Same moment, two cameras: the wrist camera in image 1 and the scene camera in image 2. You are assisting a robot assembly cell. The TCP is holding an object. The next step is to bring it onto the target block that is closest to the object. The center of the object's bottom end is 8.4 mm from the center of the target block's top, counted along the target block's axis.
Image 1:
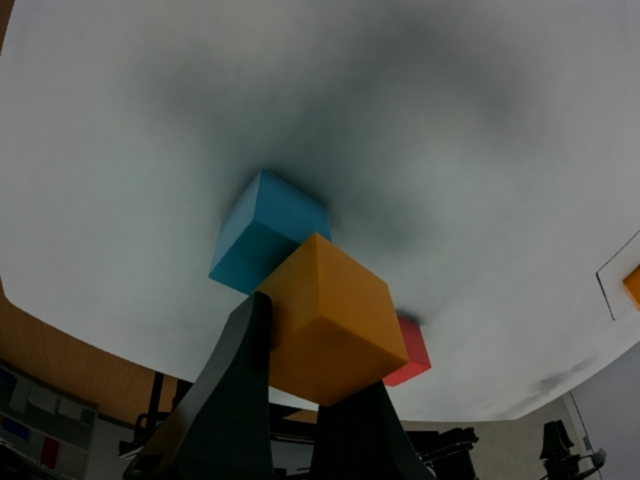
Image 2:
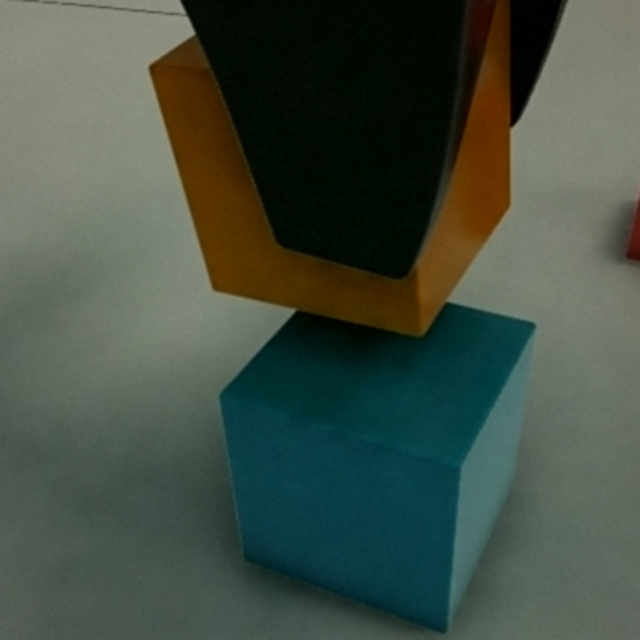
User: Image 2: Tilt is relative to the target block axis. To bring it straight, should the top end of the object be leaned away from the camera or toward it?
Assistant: Lean it 4.1 degrees away from the camera.
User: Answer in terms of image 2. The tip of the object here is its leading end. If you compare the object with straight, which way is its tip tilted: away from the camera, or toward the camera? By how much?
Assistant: Away from the camera, 4.1 degrees
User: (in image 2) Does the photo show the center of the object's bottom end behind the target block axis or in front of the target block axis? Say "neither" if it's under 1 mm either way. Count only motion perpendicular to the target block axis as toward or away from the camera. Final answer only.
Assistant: behind
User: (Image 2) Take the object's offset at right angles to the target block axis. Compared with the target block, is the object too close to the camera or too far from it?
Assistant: Too far
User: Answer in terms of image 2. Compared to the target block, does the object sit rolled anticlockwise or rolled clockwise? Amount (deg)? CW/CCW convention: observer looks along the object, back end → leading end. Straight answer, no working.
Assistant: 2.8° clockwise
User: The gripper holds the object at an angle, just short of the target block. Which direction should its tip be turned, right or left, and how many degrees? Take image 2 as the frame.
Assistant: Left, 6.4 degrees
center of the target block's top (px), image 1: (269, 272)
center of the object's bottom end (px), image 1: (319, 288)
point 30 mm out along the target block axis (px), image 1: (267, 332)
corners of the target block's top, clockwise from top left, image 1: (253, 218), (337, 264), (281, 311), (206, 278)
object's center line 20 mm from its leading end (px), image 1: (321, 325)
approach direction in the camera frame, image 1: [-0.08, -0.66, 0.75]
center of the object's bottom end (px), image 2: (364, 248)
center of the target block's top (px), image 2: (385, 354)
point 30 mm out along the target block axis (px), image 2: (387, 184)
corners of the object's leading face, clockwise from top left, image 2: (320, 179), (512, 206), (422, 339), (209, 292)
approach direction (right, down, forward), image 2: [0.02, 0.78, 0.62]
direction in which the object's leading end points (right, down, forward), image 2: [0.13, 0.73, 0.67]
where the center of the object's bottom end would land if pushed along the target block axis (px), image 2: (364, 289)
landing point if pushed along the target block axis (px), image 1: (318, 273)
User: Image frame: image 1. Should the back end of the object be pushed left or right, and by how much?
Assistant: Right, 2.4°
